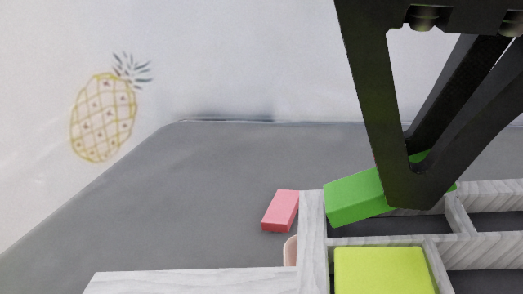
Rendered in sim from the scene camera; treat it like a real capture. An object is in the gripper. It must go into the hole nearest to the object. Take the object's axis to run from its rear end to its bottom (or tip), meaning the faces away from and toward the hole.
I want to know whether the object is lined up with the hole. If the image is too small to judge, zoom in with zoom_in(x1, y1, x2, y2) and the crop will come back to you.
zoom_in(283, 54, 523, 294)
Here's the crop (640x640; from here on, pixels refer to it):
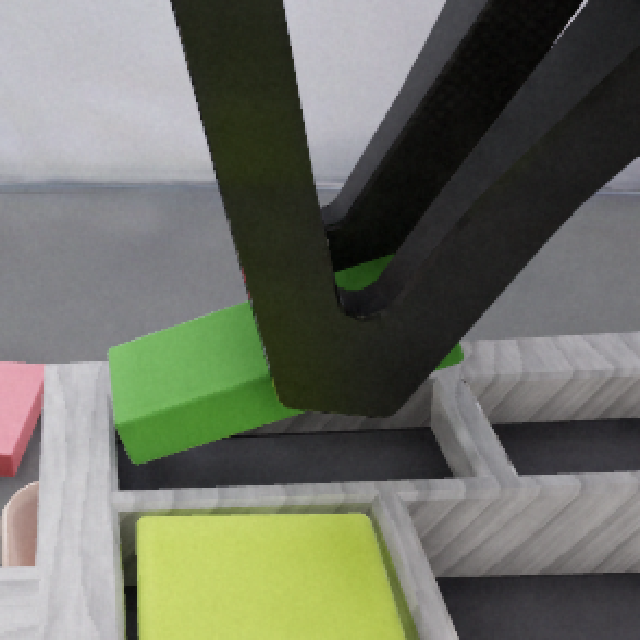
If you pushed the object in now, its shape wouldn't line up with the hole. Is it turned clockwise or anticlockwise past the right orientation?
It's turned anticlockwise past it.
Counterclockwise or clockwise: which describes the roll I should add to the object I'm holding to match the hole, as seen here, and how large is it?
Clockwise, 2°.
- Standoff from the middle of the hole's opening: 8.7 mm
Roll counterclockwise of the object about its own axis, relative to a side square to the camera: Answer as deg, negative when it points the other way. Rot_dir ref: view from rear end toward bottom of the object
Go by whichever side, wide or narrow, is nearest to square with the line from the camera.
-2
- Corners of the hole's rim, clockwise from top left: [110, 395], [435, 380], [482, 475], [113, 488]
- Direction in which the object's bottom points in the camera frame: [0.42, 0.82, 0.38]
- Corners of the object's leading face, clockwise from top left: [124, 388], [422, 288], [468, 363], [133, 469]
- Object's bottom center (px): [280, 377]
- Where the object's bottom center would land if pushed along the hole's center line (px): [280, 430]
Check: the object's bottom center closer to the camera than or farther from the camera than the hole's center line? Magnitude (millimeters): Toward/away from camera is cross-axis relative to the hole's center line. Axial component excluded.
Farther, 0.3 mm
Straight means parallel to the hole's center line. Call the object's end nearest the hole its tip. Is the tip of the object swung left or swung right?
It's swung right.
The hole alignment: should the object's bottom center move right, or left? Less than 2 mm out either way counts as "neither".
neither
